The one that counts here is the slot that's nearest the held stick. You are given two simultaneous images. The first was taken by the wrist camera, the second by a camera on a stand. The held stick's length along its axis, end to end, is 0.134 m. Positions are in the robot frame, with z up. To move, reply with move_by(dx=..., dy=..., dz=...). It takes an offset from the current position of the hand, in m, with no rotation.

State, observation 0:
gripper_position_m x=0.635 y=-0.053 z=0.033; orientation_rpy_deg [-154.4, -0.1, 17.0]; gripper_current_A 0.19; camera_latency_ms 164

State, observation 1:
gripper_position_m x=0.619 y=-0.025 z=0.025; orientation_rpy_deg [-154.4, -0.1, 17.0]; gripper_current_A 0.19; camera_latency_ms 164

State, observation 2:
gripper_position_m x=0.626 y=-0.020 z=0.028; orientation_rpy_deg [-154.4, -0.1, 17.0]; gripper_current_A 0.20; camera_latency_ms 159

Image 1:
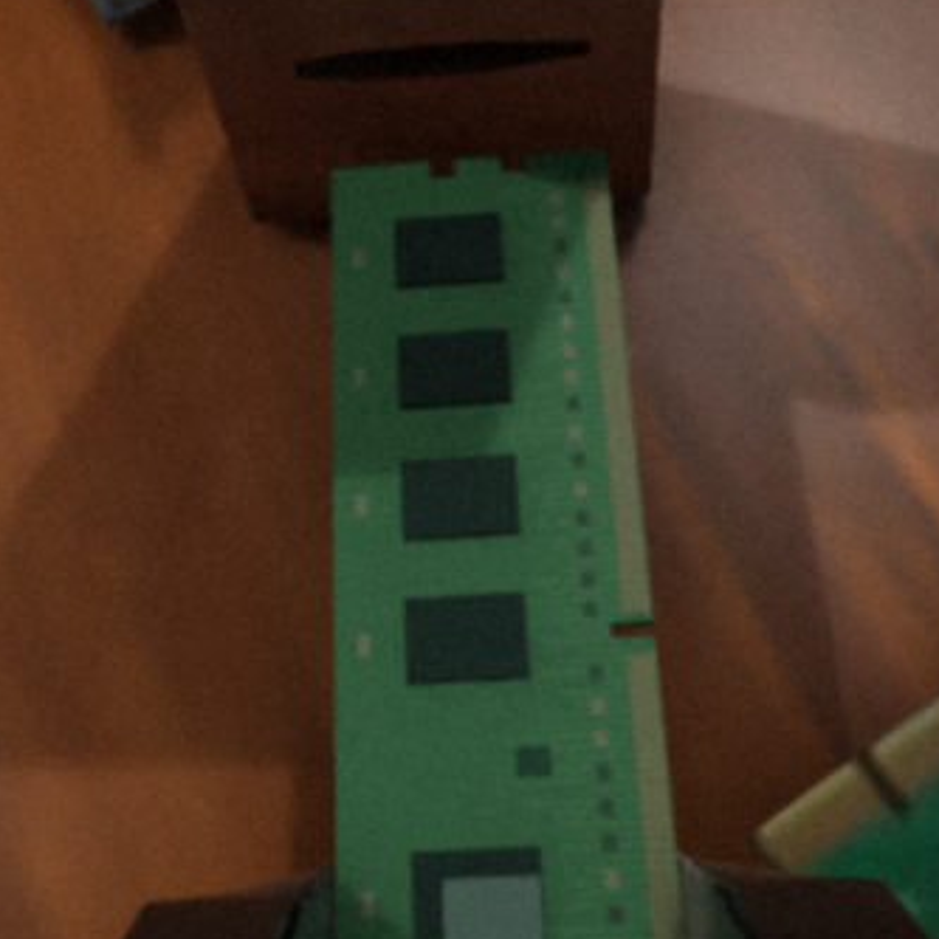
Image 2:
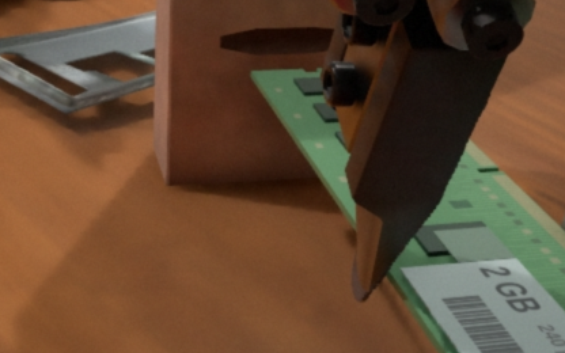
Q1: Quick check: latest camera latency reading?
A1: 159 ms
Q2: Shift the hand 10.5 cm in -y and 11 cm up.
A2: move_by(dx=0.000, dy=-0.105, dz=0.110)
